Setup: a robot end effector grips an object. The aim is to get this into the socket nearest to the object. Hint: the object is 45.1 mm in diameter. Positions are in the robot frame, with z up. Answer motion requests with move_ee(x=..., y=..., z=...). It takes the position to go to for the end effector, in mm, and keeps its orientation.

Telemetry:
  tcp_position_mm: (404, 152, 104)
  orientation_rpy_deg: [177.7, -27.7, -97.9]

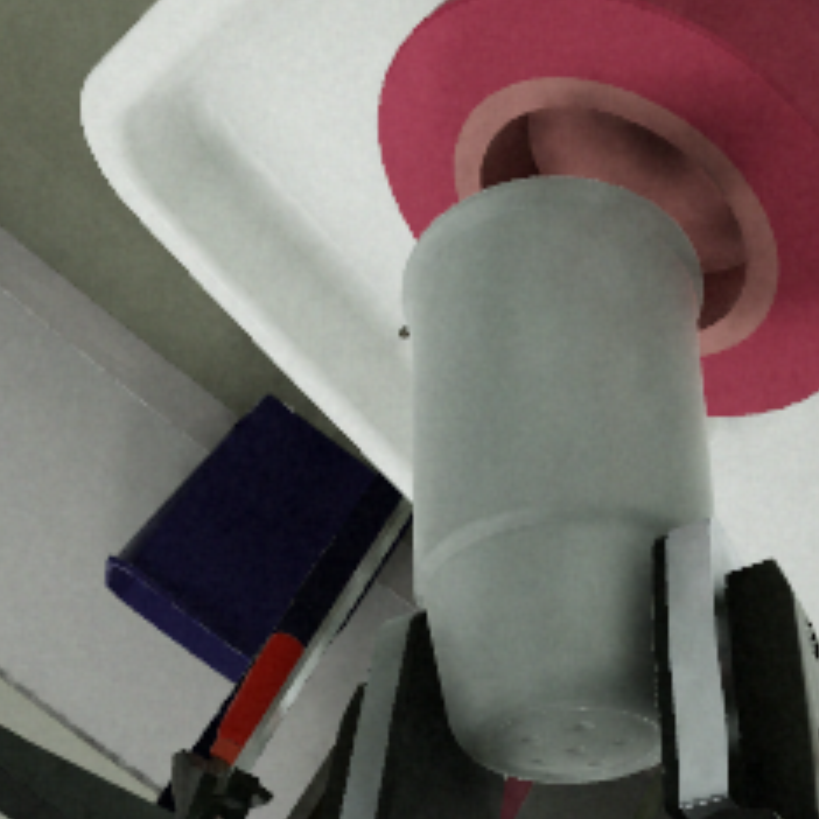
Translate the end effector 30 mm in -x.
move_ee(x=374, y=152, z=104)
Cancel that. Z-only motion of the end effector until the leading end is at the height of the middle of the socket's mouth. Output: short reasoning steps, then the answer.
Now at (404, 152, 104)
Move by (0, 0, -16)
x: 404 + 0 = 404
y: 152 + 0 = 152
z: 104 - 16 = 88
So: move_ee(x=404, y=152, z=88)
